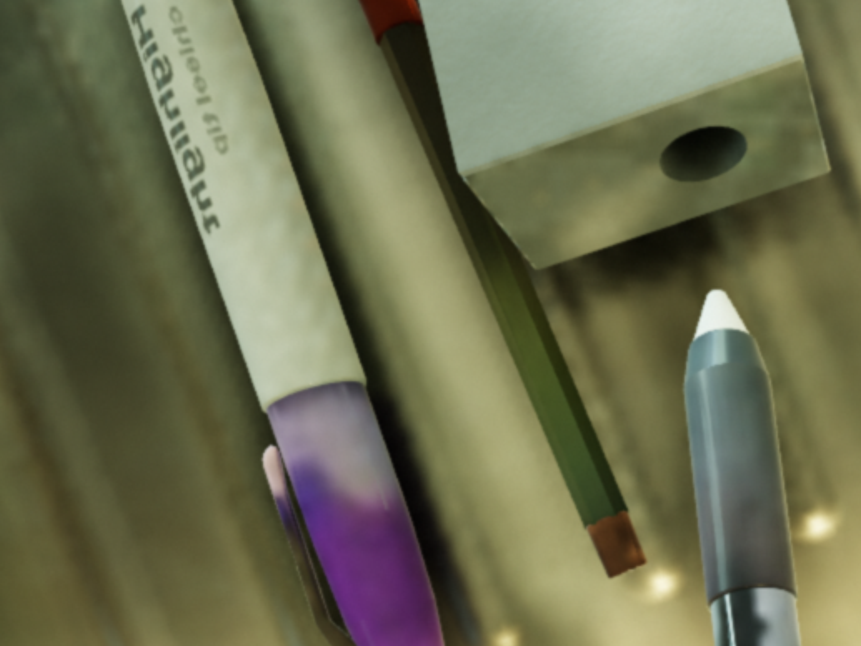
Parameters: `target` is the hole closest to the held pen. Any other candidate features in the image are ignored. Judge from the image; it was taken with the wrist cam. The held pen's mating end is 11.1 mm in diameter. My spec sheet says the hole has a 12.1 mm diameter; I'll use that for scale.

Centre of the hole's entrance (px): (703, 154)
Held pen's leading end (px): (716, 294)
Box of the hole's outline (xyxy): [659, 126, 747, 181]

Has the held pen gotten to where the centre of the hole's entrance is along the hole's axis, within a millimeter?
No
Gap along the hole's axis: 19.7 mm
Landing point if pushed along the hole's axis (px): (681, 163)

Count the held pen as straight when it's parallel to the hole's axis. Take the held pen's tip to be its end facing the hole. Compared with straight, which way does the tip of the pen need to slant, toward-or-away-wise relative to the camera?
Toward the camera

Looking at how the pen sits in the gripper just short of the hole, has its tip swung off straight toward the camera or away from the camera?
Its tip has swung 9° away from the camera.

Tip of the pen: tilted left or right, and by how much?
Right by 7°
